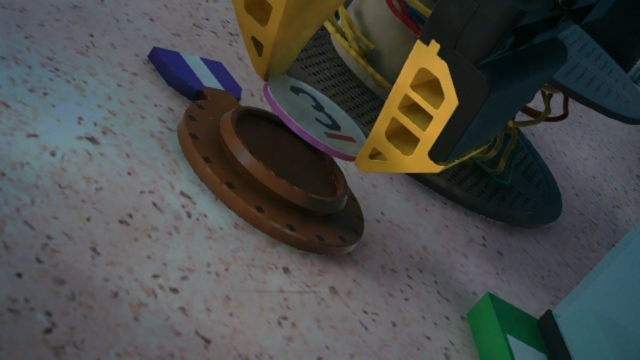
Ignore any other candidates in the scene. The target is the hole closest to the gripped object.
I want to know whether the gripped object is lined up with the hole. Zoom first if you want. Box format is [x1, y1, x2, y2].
[230, 30, 440, 240]
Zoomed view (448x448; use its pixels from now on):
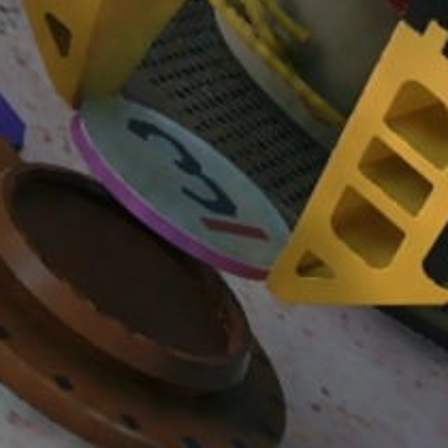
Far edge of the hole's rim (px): (158, 221)
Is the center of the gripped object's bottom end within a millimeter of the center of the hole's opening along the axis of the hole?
No
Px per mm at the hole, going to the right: 6.5
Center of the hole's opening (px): (129, 261)
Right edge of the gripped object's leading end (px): (281, 274)
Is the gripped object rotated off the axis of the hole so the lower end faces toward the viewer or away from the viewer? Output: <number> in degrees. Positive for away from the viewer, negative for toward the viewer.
-1
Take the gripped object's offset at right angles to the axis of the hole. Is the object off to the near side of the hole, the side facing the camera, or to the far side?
far
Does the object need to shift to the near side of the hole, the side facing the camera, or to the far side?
near
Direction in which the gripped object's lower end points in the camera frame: [-0.57, 0.73, 0.36]
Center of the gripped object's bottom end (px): (177, 195)
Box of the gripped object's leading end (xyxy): [68, 111, 282, 283]
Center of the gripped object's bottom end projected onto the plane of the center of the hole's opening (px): (132, 256)
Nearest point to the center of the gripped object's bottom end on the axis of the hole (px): (175, 200)
